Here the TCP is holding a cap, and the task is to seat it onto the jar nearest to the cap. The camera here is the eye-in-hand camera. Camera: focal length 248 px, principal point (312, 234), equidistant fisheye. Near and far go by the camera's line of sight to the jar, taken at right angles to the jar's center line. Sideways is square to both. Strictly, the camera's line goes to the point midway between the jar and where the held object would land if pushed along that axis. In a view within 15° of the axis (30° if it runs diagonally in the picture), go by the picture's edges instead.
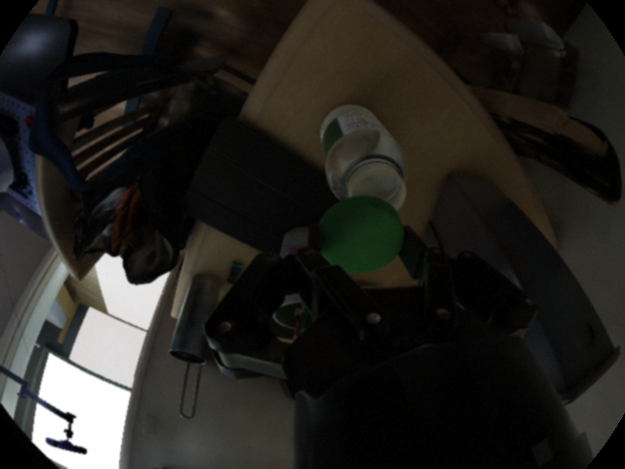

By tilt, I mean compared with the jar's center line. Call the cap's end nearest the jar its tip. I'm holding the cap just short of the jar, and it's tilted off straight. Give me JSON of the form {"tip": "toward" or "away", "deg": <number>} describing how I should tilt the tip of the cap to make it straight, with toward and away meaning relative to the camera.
{"tip": "toward", "deg": 5.8}

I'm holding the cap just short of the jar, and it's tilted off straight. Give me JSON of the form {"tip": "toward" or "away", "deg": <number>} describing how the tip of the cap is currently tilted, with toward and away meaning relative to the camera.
{"tip": "away", "deg": 5.8}

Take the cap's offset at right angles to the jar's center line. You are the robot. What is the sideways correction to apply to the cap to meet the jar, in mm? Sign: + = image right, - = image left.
+21.4 mm

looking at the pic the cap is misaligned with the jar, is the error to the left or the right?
to the left
